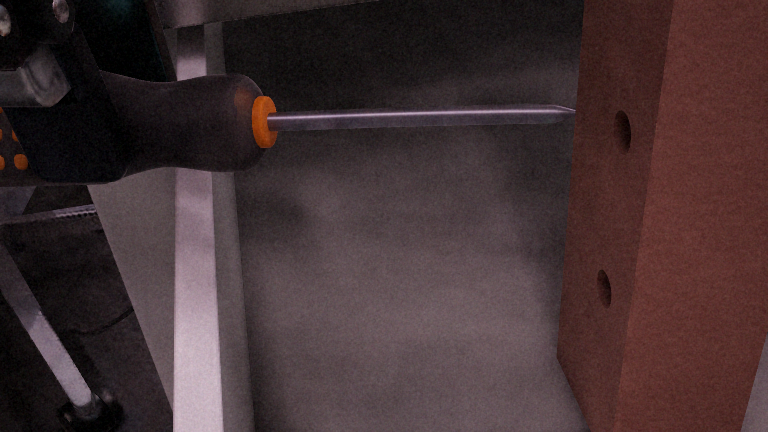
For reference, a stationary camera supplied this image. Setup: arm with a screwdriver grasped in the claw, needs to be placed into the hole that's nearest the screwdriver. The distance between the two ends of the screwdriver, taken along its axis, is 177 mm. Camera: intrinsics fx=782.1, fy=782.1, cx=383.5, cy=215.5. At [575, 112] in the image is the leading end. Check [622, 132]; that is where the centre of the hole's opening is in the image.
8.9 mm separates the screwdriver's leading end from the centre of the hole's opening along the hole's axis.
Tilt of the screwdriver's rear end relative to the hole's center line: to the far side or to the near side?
Far side

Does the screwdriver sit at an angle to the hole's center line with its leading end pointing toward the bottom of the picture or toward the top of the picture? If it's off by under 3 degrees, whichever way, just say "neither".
Down

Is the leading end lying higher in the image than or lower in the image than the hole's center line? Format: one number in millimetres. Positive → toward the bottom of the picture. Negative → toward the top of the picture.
-5.5

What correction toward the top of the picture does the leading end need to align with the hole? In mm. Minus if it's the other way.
-5.5

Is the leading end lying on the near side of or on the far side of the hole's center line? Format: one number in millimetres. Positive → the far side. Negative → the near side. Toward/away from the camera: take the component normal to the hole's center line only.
2.7

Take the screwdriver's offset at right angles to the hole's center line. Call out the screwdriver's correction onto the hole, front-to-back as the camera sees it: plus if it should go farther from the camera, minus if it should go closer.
-2.7 mm

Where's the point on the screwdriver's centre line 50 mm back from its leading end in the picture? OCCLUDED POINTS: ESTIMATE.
[351, 121]

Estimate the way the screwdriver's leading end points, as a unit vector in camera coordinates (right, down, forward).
[0.98, -0.01, -0.20]

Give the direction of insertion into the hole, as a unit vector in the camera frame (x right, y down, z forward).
[0.99, -0.12, 0.08]

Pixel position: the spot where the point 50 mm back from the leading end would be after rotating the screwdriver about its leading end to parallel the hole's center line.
[346, 138]

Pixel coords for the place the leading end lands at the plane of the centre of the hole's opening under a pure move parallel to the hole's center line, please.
[615, 107]

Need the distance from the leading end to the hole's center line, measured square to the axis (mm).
6.1 mm
